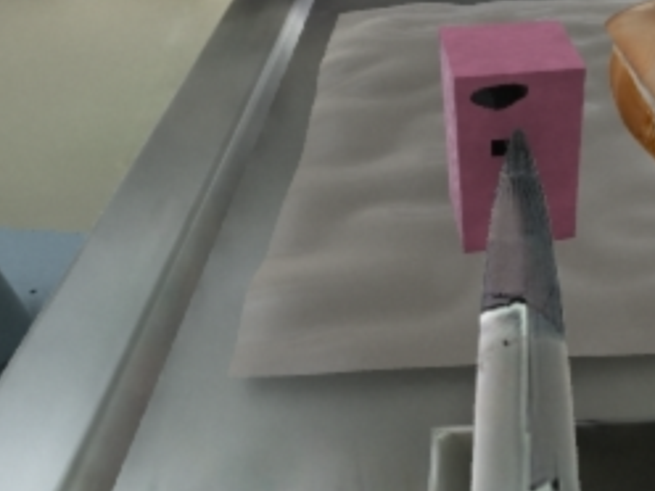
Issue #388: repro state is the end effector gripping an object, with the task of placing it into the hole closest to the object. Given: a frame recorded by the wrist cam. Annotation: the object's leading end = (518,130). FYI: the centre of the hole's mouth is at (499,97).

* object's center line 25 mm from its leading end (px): (519,195)
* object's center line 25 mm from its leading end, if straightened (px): (539,183)
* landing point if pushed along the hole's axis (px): (505,97)
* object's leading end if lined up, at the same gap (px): (512,130)
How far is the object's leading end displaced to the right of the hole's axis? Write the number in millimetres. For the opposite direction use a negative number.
+1.5
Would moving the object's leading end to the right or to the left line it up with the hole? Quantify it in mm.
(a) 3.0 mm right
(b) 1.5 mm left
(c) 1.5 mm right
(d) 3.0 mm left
b
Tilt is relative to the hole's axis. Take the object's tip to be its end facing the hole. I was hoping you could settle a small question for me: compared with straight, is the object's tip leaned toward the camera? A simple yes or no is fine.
Yes
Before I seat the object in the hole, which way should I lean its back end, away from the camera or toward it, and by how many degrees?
Toward the camera, by 3 degrees.
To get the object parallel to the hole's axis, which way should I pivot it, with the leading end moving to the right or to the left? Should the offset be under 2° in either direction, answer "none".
left
